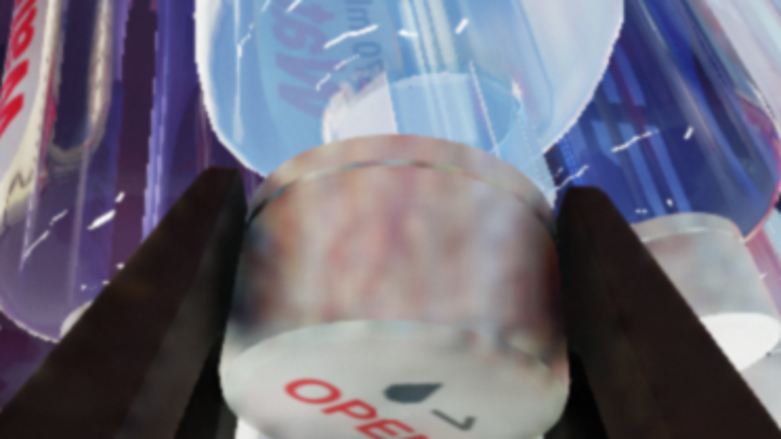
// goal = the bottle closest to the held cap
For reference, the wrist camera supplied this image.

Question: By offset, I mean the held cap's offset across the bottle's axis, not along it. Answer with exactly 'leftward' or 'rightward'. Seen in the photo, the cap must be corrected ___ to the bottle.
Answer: rightward
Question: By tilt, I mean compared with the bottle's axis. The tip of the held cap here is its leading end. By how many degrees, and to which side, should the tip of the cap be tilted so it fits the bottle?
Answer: 10° to the left
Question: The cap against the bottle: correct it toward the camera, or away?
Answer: away
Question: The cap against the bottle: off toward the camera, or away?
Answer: toward the camera
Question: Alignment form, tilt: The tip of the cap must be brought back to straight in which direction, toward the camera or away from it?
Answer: The tip must be brought back 3° toward the camera.
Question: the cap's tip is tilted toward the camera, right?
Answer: no
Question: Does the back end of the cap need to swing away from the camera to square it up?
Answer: Yes
